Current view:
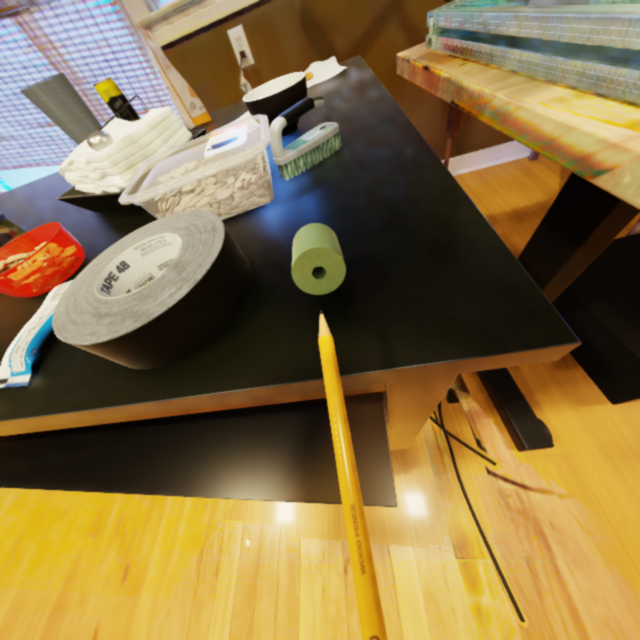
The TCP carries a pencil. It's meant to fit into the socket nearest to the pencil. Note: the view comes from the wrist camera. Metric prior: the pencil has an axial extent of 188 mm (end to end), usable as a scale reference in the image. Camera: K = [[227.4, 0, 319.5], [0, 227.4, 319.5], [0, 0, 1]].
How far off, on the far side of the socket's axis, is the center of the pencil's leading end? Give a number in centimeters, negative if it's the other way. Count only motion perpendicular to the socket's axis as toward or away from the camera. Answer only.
0.39
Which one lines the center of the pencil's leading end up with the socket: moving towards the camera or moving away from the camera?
Towards
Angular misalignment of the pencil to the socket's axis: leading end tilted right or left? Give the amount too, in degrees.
Left, 2°
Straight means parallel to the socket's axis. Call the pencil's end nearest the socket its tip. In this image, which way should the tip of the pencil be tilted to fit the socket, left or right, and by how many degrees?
Right, 2 degrees
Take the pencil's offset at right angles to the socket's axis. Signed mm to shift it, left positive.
-1.7 mm
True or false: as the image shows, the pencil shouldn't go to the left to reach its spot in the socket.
True
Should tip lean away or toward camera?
away
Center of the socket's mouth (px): (319, 272)
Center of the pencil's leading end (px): (320, 310)
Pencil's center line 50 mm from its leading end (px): (336, 406)
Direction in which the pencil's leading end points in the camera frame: [-0.14, -0.88, 0.46]
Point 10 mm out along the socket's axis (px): (320, 281)
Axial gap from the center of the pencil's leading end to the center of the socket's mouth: 3.27 cm
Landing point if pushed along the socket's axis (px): (317, 278)
